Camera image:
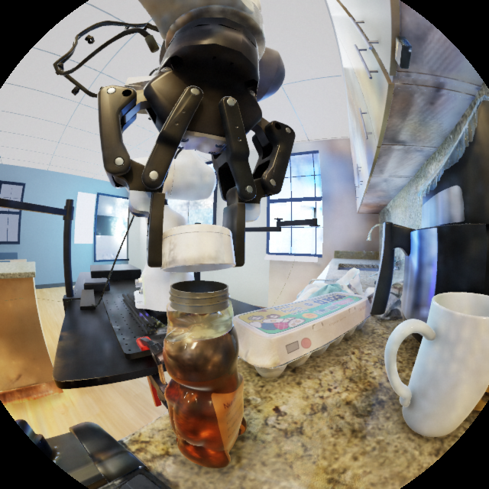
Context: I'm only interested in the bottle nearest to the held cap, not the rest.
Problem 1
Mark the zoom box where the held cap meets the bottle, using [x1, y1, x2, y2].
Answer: [110, 180, 250, 320]
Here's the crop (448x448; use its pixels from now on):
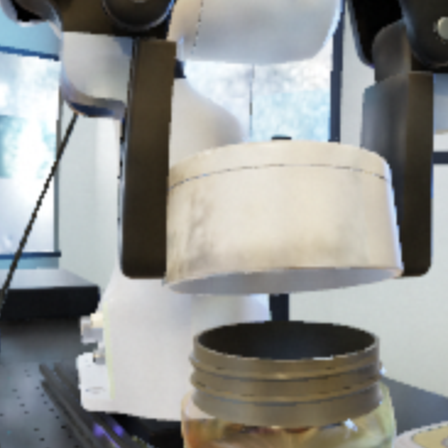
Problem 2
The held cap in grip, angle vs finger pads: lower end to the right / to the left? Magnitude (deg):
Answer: 0 deg
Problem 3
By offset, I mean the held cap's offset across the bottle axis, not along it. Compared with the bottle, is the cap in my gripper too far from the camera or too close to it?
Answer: It's too close to the camera.
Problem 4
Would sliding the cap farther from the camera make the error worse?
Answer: No
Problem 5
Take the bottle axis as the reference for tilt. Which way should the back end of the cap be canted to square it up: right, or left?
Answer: It should be canted right.
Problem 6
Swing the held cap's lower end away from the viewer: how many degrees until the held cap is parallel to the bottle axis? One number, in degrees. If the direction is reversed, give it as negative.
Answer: 13
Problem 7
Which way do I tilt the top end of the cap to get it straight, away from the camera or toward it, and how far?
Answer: Toward the camera, 13 degrees
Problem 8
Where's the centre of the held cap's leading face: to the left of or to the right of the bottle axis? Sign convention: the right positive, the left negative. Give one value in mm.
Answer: -0.6
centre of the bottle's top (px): (286, 338)
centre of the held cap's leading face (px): (282, 283)
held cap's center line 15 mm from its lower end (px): (277, 197)
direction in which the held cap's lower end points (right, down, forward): [0.10, 0.97, -0.20]
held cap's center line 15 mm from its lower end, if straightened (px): (283, 194)
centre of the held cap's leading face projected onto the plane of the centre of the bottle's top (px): (283, 342)
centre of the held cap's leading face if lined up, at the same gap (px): (285, 281)
